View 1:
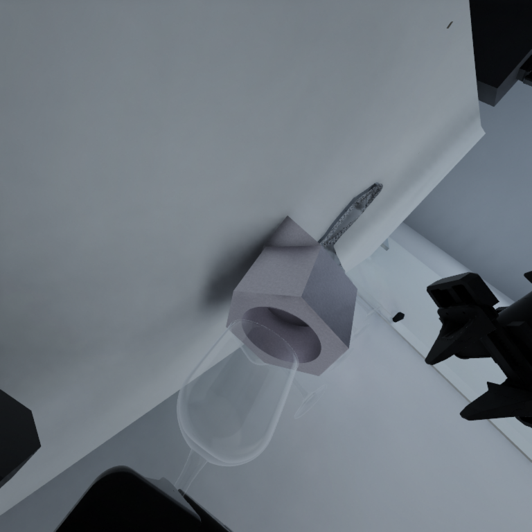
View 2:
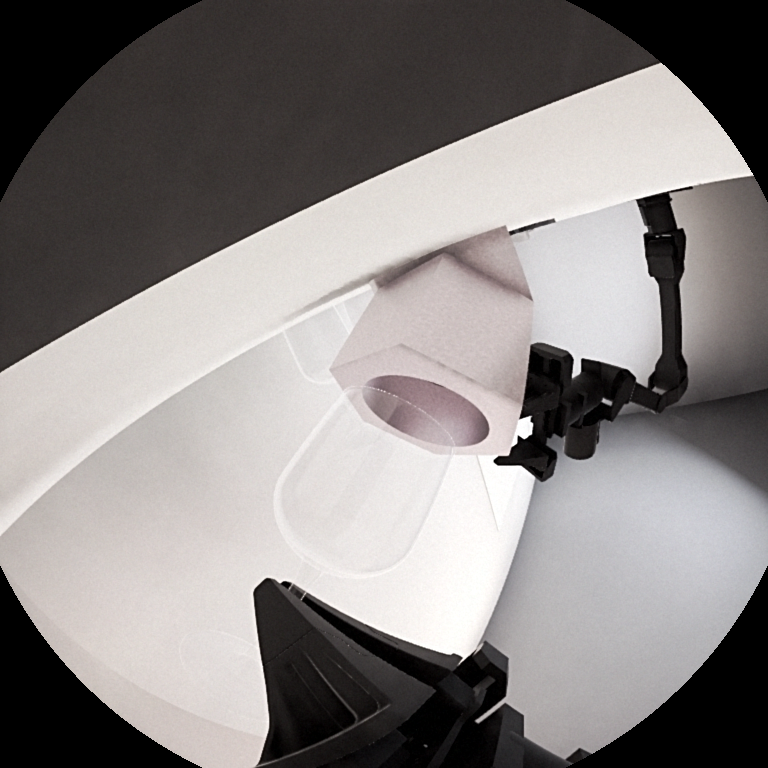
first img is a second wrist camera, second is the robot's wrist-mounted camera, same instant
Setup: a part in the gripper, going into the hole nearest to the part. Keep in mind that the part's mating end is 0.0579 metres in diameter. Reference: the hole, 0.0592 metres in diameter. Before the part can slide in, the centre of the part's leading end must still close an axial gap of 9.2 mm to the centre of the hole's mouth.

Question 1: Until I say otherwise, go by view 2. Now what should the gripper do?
Swing the part's rear end 7° to the right, pivoting on its leading end. Move the part 9.2 mm to the right and 1.0 mm further from the camera. Then slide it straight in.
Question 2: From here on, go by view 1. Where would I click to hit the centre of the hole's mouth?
(279, 337)
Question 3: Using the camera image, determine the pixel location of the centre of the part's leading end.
(262, 345)
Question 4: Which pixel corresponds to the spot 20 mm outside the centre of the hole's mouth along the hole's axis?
(268, 362)
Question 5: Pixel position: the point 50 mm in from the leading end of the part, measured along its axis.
(219, 420)
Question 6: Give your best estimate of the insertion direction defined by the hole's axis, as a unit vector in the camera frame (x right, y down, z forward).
[0.38, -0.58, 0.72]
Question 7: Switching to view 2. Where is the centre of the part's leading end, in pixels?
(397, 425)
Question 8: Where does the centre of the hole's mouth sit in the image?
(423, 416)
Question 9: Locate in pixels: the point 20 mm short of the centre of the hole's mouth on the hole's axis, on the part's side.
(408, 457)
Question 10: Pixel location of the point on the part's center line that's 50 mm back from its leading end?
(335, 529)
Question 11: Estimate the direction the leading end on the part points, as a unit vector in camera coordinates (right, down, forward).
[0.48, -0.76, 0.44]
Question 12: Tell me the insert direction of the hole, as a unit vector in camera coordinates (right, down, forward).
[0.38, -0.80, 0.46]
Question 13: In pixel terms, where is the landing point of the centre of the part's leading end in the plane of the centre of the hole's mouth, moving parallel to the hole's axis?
(404, 408)
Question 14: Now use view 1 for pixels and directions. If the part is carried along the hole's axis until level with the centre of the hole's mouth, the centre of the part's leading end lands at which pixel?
(267, 335)
